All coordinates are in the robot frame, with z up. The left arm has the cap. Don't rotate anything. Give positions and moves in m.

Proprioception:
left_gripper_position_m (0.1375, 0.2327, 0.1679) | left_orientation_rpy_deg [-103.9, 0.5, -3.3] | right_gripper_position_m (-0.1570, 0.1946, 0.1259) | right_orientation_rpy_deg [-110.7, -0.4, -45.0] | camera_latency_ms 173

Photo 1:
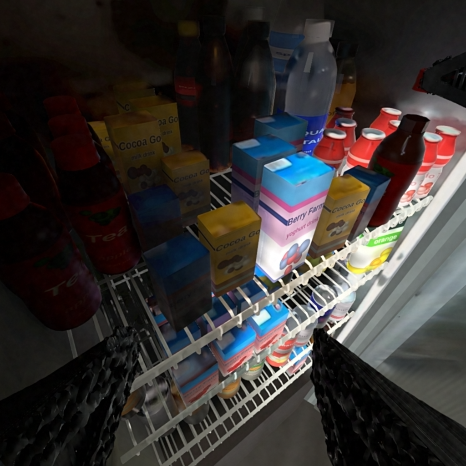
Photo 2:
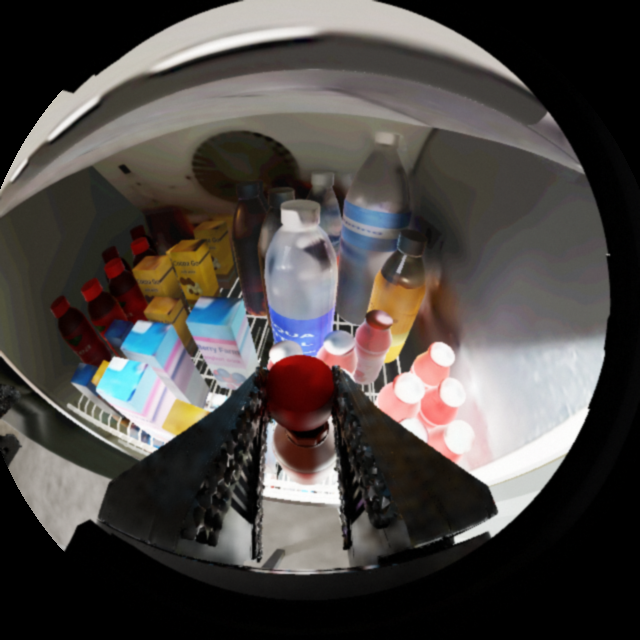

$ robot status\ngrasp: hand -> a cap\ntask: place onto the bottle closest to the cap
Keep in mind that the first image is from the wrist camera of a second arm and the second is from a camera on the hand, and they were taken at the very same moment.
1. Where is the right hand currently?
(-0.1570, 0.1946, 0.1259)
